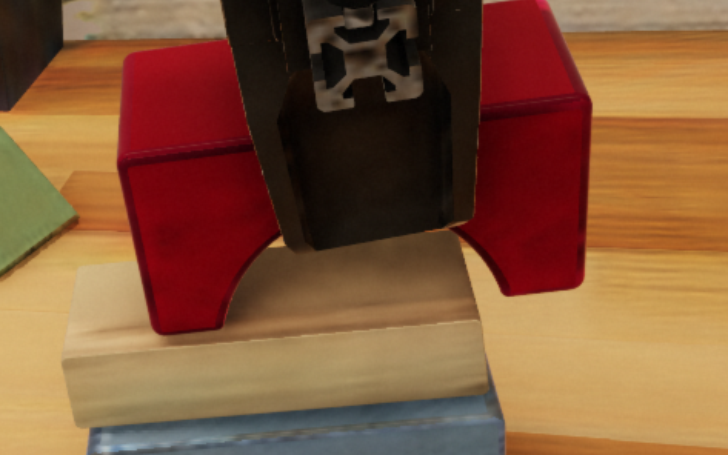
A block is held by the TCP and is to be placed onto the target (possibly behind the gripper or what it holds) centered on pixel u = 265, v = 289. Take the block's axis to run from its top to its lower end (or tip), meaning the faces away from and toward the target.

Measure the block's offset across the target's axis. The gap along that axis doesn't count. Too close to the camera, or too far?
Too far.
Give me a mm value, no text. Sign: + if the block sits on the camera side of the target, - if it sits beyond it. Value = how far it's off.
-4.0
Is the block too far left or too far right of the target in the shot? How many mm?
Right, 13.7 mm
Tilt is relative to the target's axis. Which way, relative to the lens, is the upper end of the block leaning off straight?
Toward the lens
